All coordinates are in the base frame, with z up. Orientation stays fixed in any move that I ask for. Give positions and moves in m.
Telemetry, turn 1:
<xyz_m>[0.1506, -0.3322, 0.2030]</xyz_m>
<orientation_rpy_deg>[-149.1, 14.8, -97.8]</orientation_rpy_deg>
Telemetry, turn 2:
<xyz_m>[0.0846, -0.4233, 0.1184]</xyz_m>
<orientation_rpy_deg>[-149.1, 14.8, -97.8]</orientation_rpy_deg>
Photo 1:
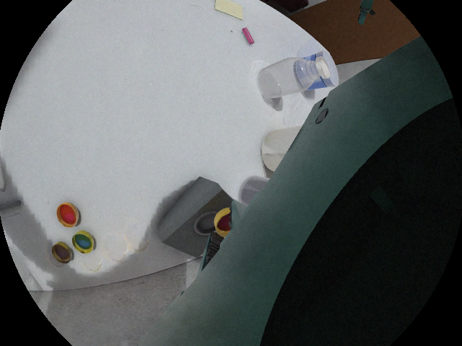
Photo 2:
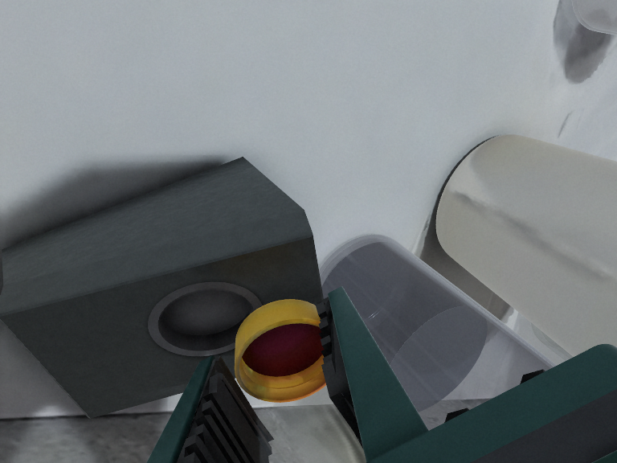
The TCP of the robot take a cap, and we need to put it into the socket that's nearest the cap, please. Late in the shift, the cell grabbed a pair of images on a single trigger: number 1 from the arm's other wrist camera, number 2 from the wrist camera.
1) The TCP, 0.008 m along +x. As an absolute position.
[0.0926, -0.4233, 0.1184]
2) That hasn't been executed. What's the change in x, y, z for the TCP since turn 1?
[-0.0660, -0.0911, -0.0846]
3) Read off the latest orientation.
[-149.1, 14.8, -97.8]
